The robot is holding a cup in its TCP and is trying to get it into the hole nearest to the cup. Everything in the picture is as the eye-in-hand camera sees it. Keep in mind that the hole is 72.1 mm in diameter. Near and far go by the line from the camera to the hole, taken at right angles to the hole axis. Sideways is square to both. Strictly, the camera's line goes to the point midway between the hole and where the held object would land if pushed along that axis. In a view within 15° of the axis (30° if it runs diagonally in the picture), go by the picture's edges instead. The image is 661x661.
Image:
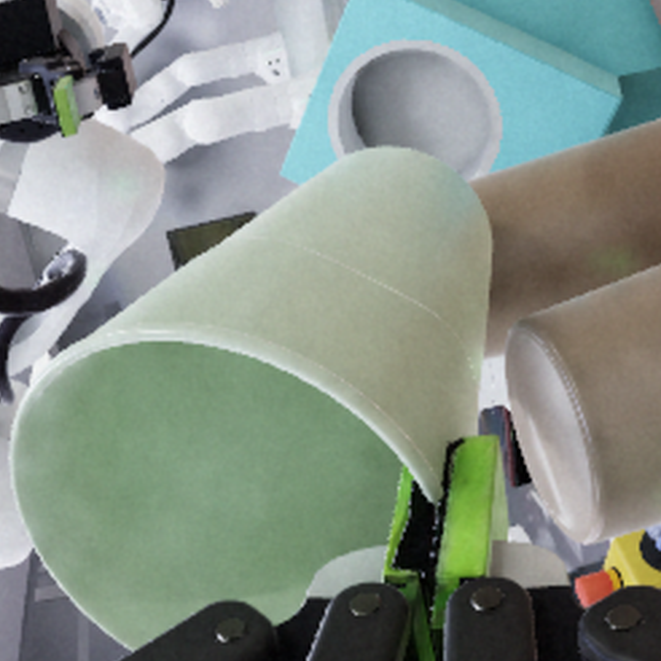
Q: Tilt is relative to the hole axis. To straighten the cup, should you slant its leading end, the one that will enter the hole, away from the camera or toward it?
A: toward
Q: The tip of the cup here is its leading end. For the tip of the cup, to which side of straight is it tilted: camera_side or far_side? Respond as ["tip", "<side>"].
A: ["tip", "far_side"]
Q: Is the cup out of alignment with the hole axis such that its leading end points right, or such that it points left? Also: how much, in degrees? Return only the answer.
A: Right, 2 degrees
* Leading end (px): (394,240)
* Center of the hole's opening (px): (413,125)
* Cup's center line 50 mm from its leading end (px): (359,301)
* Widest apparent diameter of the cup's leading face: 195 px
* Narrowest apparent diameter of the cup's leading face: 178 px
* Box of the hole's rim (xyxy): [337, 49, 491, 198]
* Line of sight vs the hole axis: 20 degrees
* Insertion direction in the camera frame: [0.21, -0.33, 0.92]
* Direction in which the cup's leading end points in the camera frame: [0.23, -0.26, 0.94]
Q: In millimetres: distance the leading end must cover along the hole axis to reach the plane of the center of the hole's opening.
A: Can't tell exactly from this far: probably 89 to 131 mm. A closer look would help.
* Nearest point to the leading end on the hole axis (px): (358,229)
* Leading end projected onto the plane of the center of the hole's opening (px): (440,133)
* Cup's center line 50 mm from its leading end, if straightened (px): (362,312)
